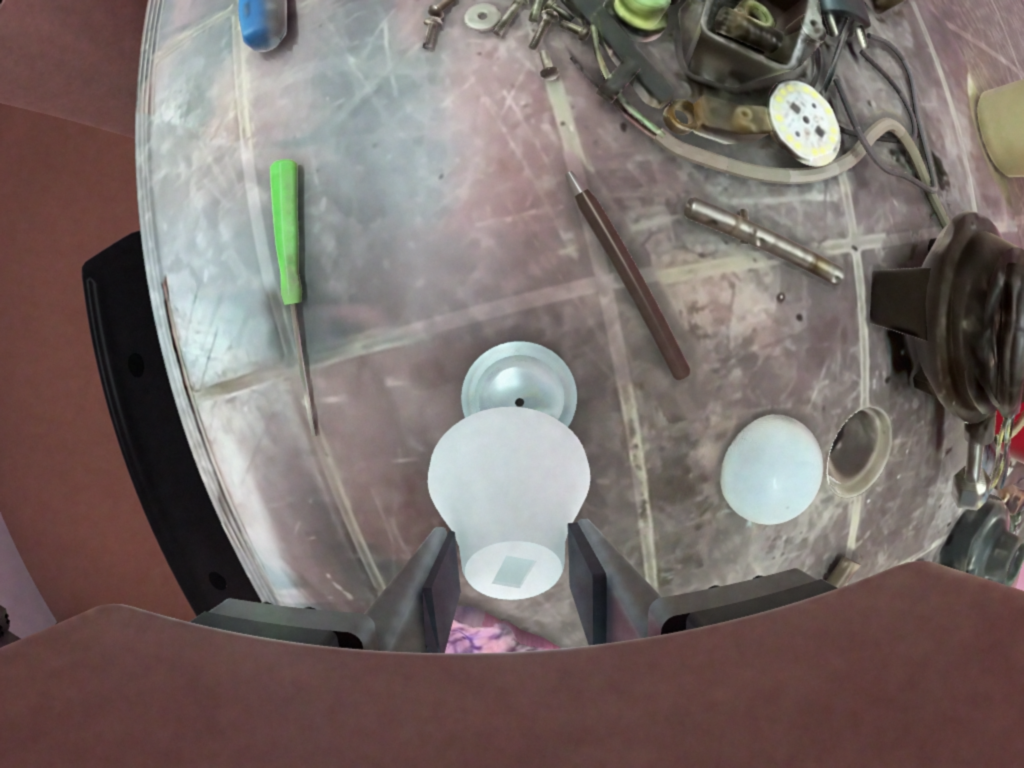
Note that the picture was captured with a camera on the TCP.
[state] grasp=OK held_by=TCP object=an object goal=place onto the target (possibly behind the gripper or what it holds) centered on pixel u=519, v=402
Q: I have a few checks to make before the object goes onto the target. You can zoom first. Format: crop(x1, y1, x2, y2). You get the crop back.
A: crop(320, 340, 620, 640)
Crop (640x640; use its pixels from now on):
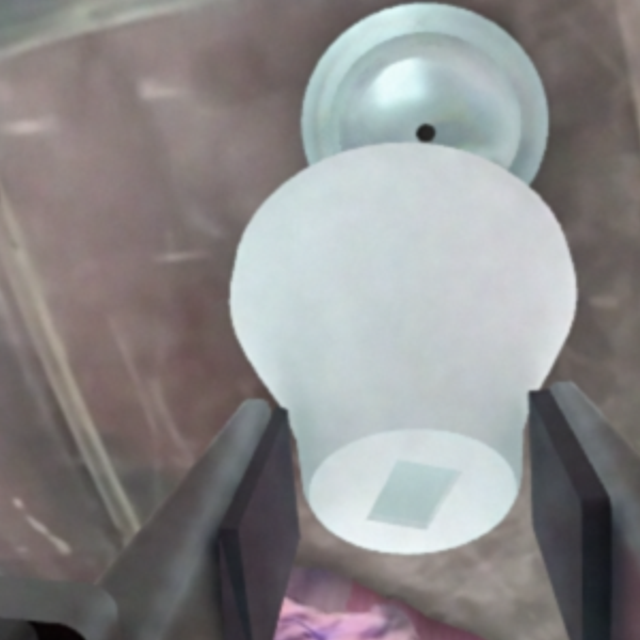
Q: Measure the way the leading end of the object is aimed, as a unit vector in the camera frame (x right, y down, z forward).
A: [-0.04, -0.46, 0.89]
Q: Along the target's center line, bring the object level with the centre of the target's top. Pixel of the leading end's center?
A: (402, 219)
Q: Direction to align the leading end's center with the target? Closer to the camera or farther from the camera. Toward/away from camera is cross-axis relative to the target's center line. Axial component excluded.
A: Closer
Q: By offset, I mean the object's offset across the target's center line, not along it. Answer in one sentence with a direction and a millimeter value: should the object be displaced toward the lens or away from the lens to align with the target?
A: It should be displaced 18.0 mm toward the lens.
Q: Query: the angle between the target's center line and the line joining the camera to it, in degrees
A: 16
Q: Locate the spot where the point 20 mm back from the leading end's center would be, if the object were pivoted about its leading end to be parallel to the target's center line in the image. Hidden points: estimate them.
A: (402, 335)
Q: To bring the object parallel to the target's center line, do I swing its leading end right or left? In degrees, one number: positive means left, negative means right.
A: -1
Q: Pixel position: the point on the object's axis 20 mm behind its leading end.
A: (406, 361)
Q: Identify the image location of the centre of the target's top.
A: (425, 133)
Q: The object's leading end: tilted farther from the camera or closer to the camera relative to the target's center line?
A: Closer
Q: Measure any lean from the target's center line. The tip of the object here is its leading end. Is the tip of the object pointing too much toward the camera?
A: Yes
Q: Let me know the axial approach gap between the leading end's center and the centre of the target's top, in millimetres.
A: 30.9
